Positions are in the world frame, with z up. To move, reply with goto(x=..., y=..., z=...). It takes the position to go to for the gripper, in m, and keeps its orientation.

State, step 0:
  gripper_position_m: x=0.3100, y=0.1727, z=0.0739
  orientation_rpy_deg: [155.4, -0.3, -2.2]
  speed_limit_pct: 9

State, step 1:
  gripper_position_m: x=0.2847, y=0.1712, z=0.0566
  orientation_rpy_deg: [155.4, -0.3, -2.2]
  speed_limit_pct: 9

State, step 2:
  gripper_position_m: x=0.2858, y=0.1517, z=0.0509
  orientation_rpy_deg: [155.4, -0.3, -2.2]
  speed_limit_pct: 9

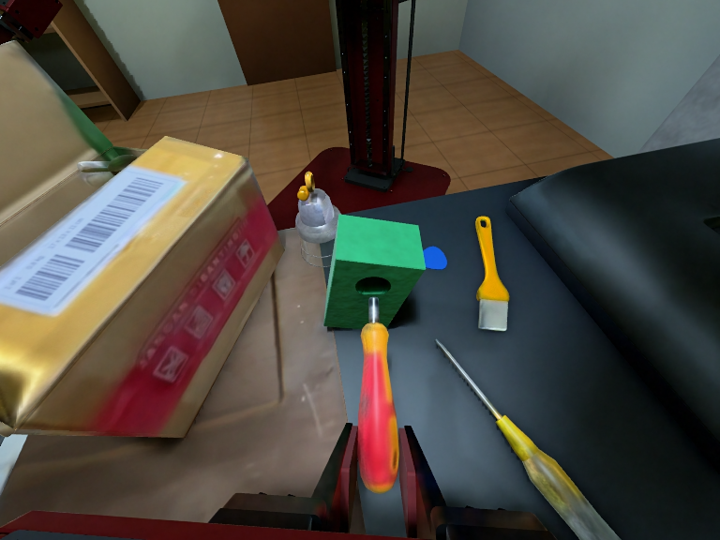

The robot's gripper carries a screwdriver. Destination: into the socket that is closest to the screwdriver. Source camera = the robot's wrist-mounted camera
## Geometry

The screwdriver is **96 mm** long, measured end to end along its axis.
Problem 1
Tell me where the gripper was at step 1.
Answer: x=0.2847, y=0.1712, z=0.0566

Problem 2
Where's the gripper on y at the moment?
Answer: 0.1517
